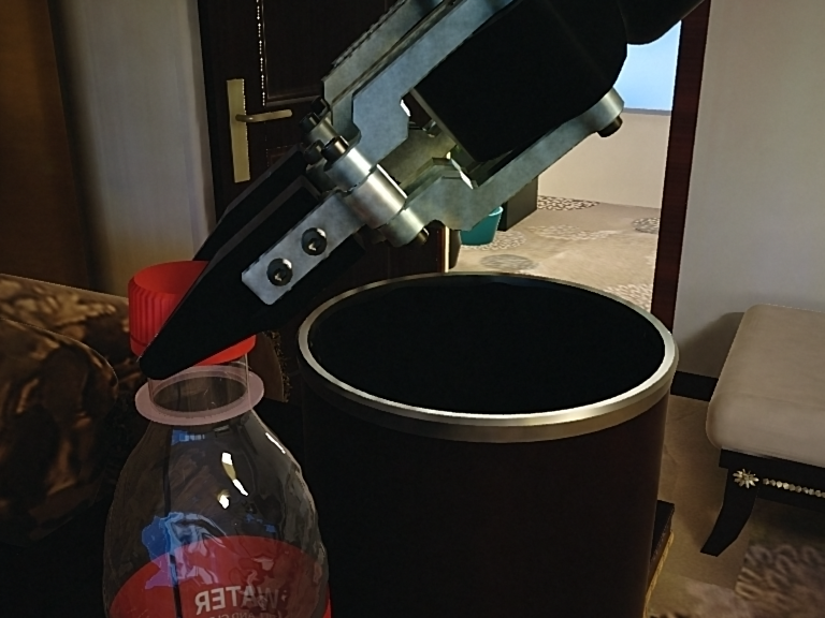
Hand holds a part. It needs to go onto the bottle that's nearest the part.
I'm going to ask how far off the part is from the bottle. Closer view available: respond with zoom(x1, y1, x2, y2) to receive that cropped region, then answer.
zoom(110, 230, 360, 480)
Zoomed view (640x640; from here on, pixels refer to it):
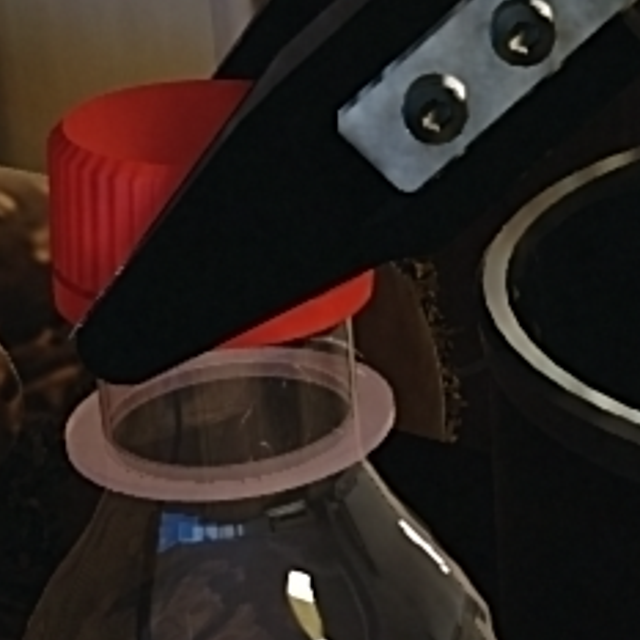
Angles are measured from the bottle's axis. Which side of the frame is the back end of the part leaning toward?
Right
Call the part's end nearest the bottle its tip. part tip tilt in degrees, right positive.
-3
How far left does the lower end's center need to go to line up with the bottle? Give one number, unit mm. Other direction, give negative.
-0.3
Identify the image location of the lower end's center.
(216, 288)
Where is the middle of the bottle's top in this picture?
(231, 410)
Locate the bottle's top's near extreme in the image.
(239, 485)
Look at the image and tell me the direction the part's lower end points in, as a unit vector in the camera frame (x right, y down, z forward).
[-0.05, 0.94, 0.34]
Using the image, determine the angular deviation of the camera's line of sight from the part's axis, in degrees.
68 degrees
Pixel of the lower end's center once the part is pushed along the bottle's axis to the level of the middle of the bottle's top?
(228, 408)
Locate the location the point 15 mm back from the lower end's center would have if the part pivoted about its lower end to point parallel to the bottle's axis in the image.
(201, 145)
